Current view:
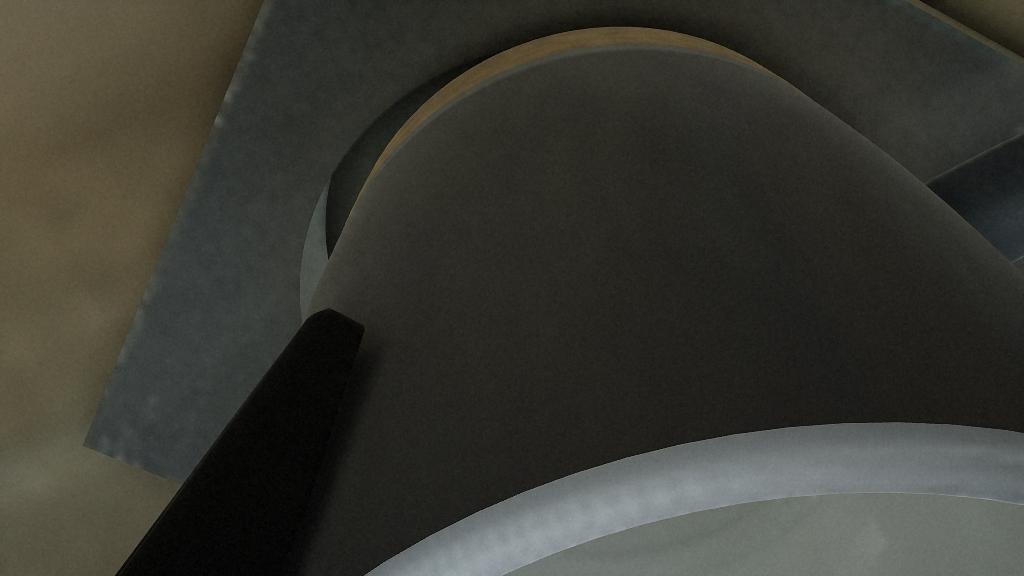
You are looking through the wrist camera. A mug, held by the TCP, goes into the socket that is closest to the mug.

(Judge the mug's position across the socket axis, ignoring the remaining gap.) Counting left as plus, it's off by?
-6 mm
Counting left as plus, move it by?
6 mm
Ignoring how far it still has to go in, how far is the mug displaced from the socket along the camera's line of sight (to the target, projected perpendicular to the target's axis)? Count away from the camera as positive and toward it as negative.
-5 mm
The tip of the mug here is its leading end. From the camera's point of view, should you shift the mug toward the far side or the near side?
The far side
